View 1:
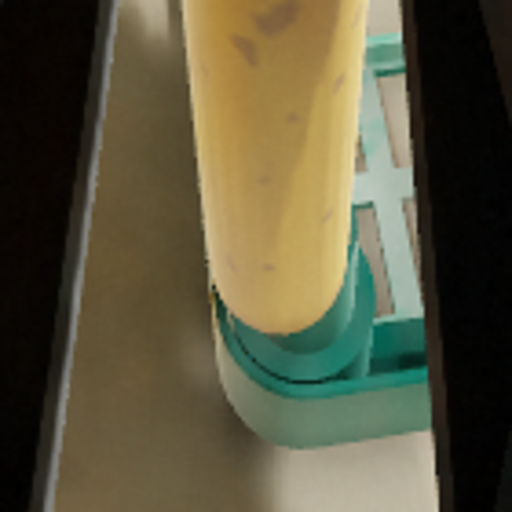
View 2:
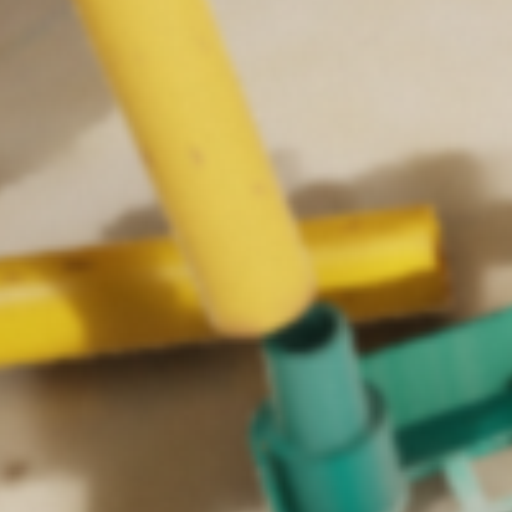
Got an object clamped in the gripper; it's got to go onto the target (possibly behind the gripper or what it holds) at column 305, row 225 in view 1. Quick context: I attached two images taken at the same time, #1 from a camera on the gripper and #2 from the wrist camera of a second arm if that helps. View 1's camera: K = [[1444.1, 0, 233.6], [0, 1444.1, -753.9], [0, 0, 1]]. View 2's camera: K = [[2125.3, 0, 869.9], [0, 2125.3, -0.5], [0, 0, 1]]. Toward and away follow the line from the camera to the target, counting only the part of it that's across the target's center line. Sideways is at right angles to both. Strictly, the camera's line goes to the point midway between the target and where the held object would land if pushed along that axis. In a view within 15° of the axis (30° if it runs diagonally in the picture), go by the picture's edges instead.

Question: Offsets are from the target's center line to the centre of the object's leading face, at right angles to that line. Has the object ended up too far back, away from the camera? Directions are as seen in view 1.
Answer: No
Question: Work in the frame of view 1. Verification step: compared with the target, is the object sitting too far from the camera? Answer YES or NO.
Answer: NO
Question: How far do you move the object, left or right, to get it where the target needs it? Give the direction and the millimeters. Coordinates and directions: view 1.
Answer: 3.8 mm right
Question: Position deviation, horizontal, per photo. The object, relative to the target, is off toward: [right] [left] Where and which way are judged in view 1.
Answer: Left
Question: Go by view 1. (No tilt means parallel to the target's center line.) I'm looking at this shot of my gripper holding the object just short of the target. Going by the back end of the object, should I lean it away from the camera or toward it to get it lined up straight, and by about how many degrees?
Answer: Away from the camera, 7°
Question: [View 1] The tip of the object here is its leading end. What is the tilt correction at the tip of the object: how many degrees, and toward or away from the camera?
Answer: 7° toward the camera
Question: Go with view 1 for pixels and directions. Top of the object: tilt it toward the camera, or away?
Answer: Away
